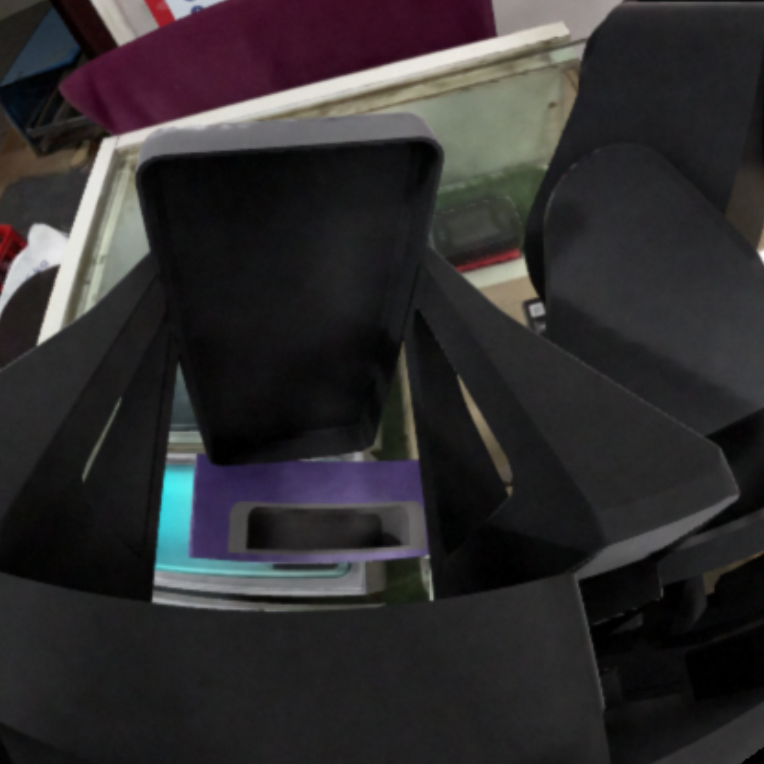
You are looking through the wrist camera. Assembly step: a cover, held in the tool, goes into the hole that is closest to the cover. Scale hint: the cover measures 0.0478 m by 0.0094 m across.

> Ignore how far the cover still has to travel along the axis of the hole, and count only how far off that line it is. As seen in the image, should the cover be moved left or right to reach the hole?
Right

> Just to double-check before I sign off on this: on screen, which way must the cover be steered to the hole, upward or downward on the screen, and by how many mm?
Downward, 24.9 mm

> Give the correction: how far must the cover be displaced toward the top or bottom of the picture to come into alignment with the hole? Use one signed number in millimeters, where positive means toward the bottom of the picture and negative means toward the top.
+24.9 mm

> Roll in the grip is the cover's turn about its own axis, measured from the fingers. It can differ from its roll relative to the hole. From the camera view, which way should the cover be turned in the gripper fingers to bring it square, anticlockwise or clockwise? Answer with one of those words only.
clockwise

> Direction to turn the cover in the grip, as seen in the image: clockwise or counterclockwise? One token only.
clockwise

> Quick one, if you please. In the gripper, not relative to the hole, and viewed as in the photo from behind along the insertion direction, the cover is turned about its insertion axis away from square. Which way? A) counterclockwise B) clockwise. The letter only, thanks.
A

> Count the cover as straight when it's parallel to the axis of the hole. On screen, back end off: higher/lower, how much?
Higher, 13°

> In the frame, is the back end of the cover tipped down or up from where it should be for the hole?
up

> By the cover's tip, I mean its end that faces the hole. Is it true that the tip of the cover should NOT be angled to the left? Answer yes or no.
no

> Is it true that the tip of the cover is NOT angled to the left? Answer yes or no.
yes

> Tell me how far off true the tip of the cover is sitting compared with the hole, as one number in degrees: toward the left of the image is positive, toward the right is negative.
-10°

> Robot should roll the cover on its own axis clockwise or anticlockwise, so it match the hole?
clockwise

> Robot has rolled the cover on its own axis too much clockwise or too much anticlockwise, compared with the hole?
anticlockwise
